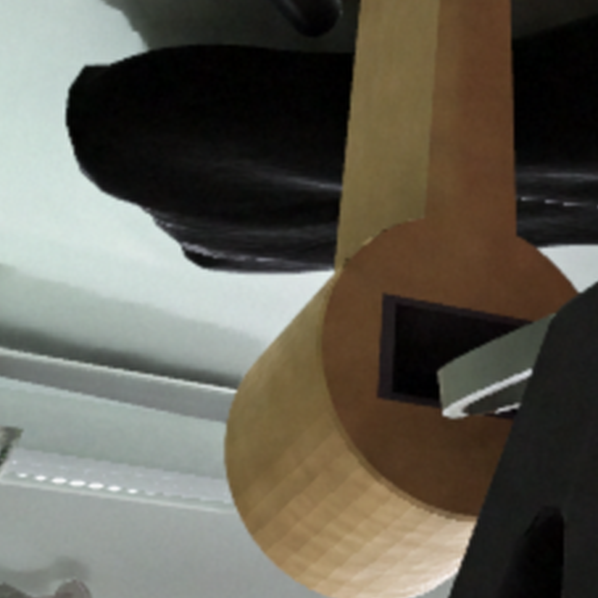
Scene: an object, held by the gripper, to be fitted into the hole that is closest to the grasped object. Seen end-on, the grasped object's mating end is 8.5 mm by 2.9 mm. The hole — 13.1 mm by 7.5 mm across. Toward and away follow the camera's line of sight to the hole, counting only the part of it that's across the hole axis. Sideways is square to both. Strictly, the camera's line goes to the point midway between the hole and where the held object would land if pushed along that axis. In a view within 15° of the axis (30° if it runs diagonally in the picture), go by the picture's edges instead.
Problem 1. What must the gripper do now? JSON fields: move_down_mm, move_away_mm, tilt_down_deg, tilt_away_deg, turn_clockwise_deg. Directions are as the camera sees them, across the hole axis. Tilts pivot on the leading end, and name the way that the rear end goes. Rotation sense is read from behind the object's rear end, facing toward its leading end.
{"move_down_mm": -2.0, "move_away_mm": 5.9, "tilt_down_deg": -6, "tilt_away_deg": 8, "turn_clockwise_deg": 13}

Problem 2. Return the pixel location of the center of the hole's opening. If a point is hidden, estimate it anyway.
[469, 360]

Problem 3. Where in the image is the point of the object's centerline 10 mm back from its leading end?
[519, 371]

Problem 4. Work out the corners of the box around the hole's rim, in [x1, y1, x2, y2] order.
[391, 303, 543, 417]

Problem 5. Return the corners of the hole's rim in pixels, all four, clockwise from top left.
[395, 303], [543, 330], [543, 417], [391, 392]

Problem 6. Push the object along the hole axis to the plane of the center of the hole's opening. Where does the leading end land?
[437, 422]

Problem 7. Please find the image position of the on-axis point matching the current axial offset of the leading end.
[499, 333]

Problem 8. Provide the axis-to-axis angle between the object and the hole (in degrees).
10°
